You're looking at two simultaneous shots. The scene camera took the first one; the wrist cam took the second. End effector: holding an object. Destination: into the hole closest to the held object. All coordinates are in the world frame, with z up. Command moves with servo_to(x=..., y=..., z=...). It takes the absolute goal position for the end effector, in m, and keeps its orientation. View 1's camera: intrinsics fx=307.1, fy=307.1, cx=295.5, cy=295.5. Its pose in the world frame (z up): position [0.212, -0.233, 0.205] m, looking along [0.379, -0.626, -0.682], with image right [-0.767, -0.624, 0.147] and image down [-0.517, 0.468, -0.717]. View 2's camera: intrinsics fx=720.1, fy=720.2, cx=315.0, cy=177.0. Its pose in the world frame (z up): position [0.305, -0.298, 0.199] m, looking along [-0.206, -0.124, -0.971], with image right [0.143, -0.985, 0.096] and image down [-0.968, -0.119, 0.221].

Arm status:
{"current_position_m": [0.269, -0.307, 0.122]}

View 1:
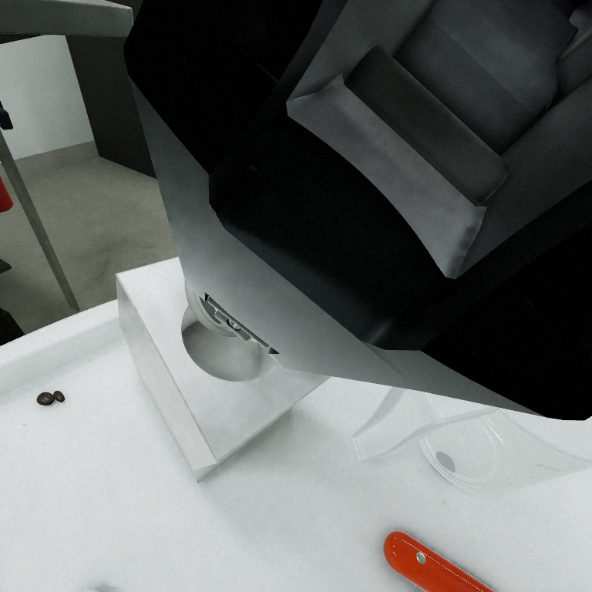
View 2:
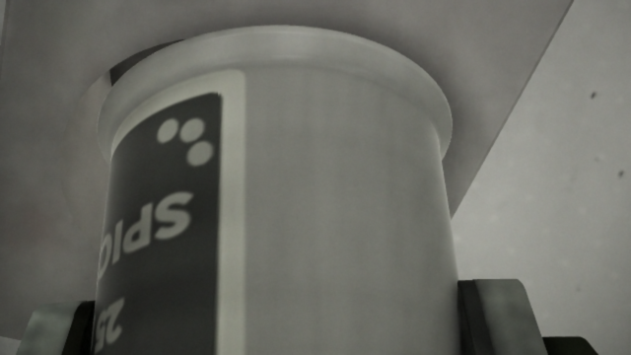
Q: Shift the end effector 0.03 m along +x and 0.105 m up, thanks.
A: servo_to(x=0.299, y=-0.307, z=0.227)
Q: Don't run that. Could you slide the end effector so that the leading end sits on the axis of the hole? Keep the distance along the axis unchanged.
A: servo_to(x=0.254, y=-0.301, z=0.116)
